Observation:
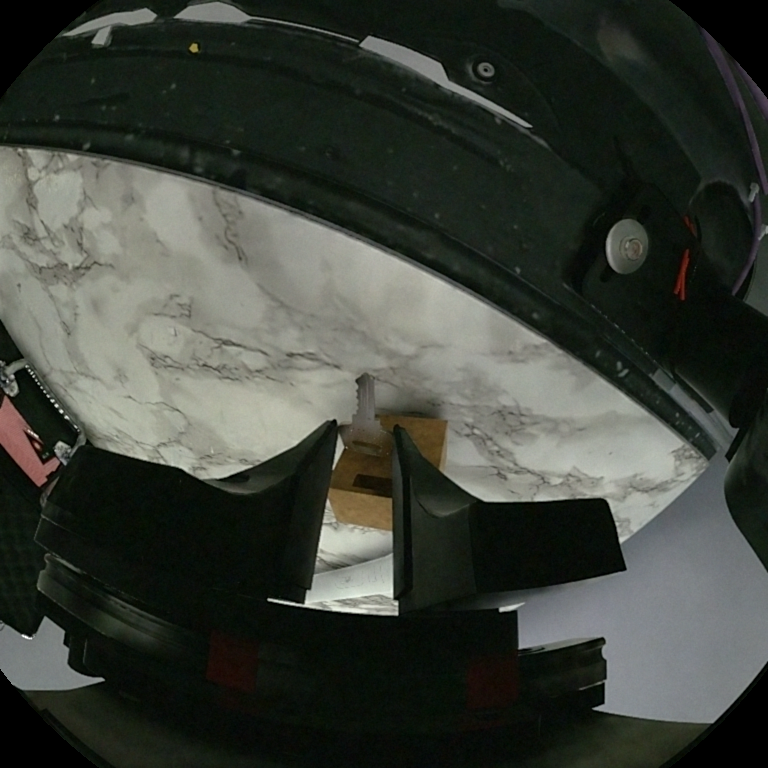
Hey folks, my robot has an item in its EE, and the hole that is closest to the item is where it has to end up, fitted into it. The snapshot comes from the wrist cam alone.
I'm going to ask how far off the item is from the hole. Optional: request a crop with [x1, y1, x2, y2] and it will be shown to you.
[300, 280, 540, 520]
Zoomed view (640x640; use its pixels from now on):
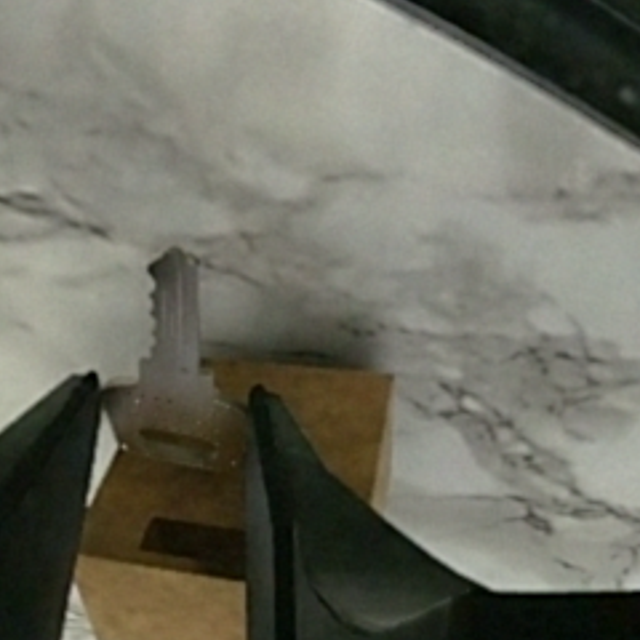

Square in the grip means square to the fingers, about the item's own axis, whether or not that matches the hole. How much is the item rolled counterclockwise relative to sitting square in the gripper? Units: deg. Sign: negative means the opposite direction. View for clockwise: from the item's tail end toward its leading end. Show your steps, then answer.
Across its leading end, its midline runs from (121, 447) to (234, 470)
Square in the fingers, that would run from (119, 455) to (235, 462)
So it's rolled about 9° clockwise
So: -9

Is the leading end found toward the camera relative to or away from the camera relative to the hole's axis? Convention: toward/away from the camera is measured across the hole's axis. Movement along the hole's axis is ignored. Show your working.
Leading end at (177, 459), hole at (229, 545)
Gap along the axis ≈ 7.1 mm
Pushed straight in, it lands at (182, 485)
Its miss has a component of 67.1 px away from the camera
Scale that way ≈ 4.17 px/mm
Offset = 67.1 / 4.17 = 16.1 mm
So: Away

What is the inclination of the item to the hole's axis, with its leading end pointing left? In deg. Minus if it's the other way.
+6

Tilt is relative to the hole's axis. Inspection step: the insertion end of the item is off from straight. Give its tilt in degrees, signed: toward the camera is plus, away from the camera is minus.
-12°

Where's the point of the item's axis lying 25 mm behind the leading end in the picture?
(175, 372)

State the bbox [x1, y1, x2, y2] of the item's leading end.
[120, 443, 235, 475]

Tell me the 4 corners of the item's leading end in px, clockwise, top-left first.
(123, 443), (235, 466), (233, 475), (120, 452)

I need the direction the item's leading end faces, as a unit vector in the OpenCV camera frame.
[-0.03, 0.71, 0.70]
